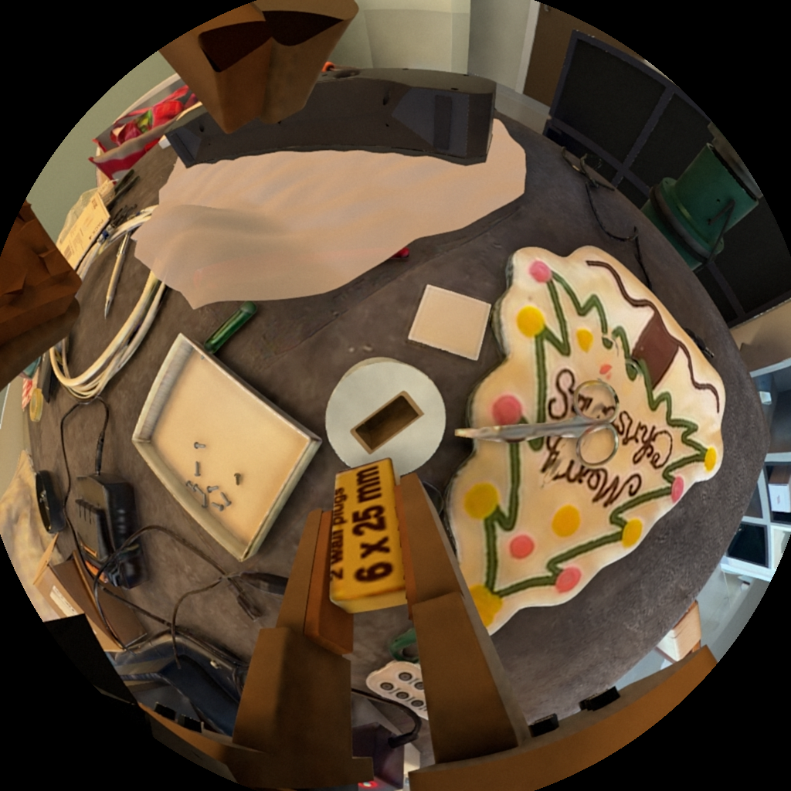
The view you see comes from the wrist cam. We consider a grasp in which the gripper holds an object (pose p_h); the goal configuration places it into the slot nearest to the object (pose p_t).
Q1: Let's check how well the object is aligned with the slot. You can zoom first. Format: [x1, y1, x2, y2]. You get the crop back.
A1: [200, 360, 550, 710]
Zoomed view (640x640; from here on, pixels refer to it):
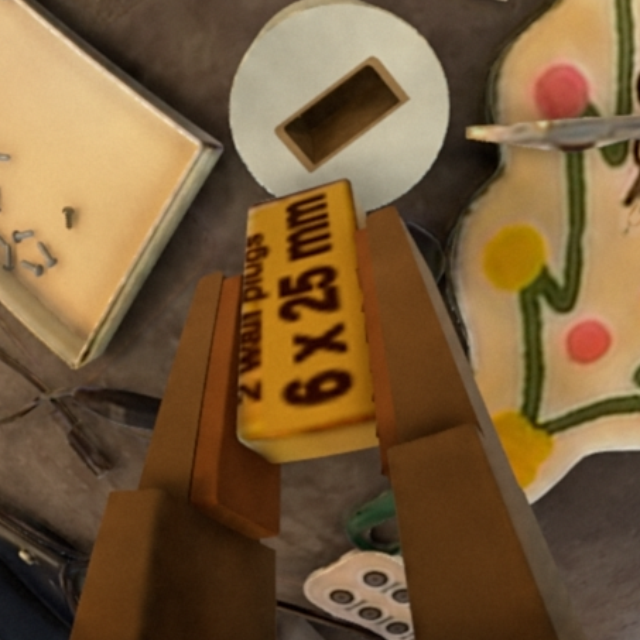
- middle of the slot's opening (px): (341, 114)
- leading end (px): (306, 205)
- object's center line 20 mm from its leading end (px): (309, 299)
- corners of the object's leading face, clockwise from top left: (247, 203), (350, 172), (364, 205), (265, 233)
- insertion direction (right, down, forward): [-0.11, -0.17, 0.98]
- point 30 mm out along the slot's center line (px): (362, 179)
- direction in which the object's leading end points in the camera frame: [-0.10, -0.42, 0.90]
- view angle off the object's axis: 40°
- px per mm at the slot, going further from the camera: 5.6
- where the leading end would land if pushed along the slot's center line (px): (305, 183)
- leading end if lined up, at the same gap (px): (346, 130)
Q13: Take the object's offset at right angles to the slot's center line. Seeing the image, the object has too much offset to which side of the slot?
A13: The left
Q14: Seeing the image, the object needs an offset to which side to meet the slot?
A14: The right
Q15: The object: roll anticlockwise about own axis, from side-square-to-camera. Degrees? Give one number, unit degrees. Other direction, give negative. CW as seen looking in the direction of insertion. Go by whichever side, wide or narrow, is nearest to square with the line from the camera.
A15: 19
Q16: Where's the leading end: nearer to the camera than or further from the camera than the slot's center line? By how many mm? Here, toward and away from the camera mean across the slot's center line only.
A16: 11.6 mm further
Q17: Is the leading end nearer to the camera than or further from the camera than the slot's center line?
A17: further
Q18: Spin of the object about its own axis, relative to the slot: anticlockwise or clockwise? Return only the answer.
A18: clockwise
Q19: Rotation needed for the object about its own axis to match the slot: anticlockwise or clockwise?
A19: anticlockwise
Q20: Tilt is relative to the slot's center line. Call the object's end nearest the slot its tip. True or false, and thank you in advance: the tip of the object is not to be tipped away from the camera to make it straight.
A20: False
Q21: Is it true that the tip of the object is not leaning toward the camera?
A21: No
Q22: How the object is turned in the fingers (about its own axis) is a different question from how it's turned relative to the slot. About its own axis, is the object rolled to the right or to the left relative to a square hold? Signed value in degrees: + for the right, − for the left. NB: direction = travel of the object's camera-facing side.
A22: 7
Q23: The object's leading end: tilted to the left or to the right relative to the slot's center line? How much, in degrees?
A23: 2° right
